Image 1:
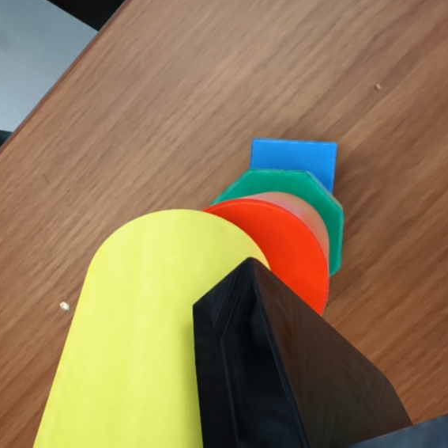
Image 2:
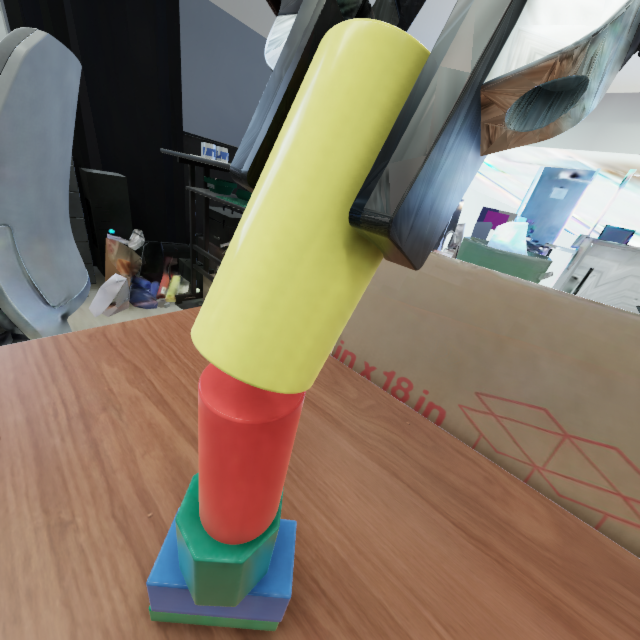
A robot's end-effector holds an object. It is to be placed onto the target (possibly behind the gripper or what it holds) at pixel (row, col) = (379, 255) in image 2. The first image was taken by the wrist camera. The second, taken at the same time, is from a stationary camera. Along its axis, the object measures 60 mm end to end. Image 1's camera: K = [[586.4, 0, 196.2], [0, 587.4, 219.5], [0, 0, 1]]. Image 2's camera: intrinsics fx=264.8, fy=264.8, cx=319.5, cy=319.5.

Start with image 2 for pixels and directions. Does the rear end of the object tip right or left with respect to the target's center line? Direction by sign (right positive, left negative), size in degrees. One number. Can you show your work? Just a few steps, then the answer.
Leading end at (255, 355)
50 mm back along its center line: (362, 148)
If it were straight, that would be at (286, 83)
The difference has a component of 93.9 px right
At about 5.65 px/mm, that's 93.9 / 5.65 = 16.6 mm
Its rear end leans asin(16.6 / 50) = 19° that way, so its leading end points left
Answer: +19
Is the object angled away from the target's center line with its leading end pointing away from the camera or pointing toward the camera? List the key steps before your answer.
If it were straight, the object would be seen about 54° from end-on
It's seen about 68° from end-on
Its rear end leans 68 - 54 = 14° away from the camera, so its leading end points toward the camera
Answer: toward
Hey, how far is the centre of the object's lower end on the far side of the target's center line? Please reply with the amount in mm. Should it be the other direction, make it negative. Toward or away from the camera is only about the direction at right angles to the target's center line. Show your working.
Image 2: leading end at (255, 355), target at (255, 379)
Image 1: leading end at (179, 294), target at (243, 281)
Let g be the gap along the axis, d the offset away from image 2's camera, and s the offset to the right in image 2
s ≈ -0.6 mm
In image 2 it looks 5.4 mm out along the axis: 0.75 g + 0.66 d = 5.4
In image 1 it looks 8.1 mm out along the axis: 0.22 g - 0.66 d + 0.72 s = 8.1
Solving: g = 14.4 mm, d = -8.1 mm
Answer: -8.1
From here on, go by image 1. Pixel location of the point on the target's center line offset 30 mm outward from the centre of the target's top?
(211, 320)
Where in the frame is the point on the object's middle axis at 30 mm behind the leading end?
(182, 428)
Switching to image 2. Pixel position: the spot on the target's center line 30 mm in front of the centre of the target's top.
(266, 280)
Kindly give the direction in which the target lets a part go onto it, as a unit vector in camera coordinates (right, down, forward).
[-0.20, 0.87, 0.45]
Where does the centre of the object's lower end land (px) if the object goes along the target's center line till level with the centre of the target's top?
(250, 400)
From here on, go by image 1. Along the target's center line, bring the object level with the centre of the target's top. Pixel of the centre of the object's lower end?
(198, 280)
